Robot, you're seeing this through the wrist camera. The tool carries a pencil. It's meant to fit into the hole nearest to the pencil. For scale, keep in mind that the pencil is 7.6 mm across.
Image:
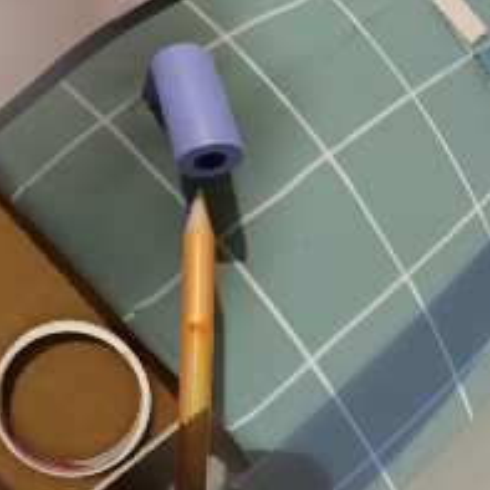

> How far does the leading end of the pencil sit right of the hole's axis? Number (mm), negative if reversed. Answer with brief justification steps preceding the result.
Leading end at (199, 187), hole at (210, 161)
Gap along the axis ≈ 5.3 mm
Pushed straight in, it lands at (194, 170)
Its miss has a component of 17.7 px left
Scale that way ≈ 3.92 px/mm
Offset = 17.7 / 3.92 = 4.5 mm
Answer: -4.5
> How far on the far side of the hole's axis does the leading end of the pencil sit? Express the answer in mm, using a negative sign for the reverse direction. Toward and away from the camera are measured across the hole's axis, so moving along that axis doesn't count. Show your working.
Leading end at (199, 187), hole at (210, 161)
Gap along the axis ≈ 5.3 mm
Pushed straight in, it lands at (194, 170)
Its miss has a component of 5.4 px away from the camera
Scale that way ≈ 1.83 px/mm
Offset = 5.4 / 1.83 = 3.0 mm
Answer: +3.0
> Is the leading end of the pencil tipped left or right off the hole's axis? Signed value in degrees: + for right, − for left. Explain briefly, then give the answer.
Leading end at (199, 187)
50 mm back along its center line: (195, 381)
If it were straight, that would be at (238, 379)
The difference has a component of 42.8 px left
At about 4.2 px/mm, that's 42.8 / 4.2 = 10.2 mm
Its tail end leans asin(10.2 / 50) = 12° that way, so its leading end points right
Answer: +12
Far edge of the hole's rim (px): (212, 169)
